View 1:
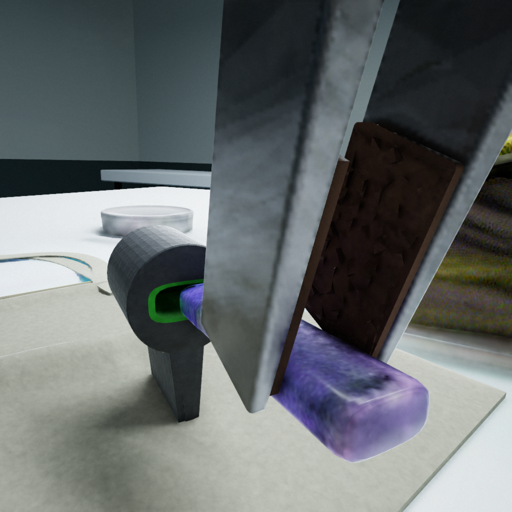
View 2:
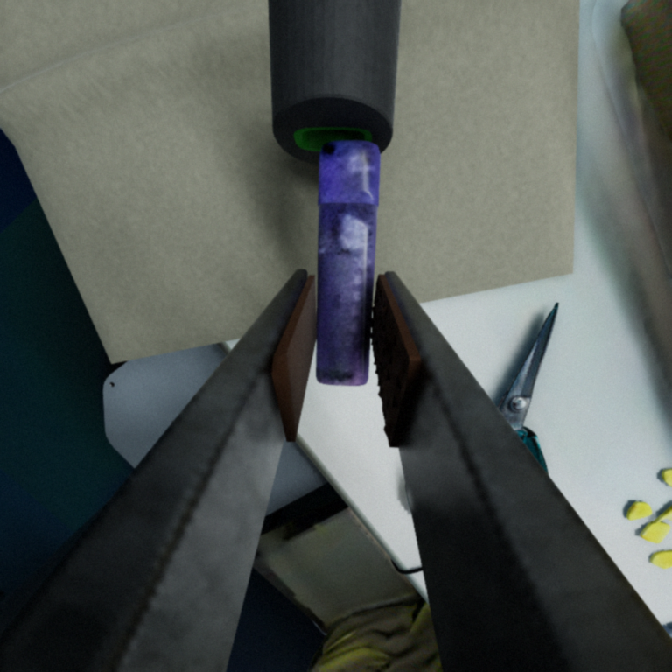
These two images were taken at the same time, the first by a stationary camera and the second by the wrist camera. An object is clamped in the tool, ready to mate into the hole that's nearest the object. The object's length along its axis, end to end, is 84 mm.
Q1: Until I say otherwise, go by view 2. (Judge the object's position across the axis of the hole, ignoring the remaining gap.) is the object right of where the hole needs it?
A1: yes

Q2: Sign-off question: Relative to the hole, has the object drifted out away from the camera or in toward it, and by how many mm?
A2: In toward the camera, 1.9 mm

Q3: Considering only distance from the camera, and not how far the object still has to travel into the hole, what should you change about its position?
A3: Move it farther from the camera

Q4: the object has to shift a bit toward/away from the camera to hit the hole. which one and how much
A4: away, 1.9 mm

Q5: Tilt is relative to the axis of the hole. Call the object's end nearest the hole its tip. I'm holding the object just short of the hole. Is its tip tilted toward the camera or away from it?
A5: Away from the camera.

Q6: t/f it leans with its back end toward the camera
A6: true

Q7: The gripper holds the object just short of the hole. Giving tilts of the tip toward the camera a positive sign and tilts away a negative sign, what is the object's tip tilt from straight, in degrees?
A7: -3.6°
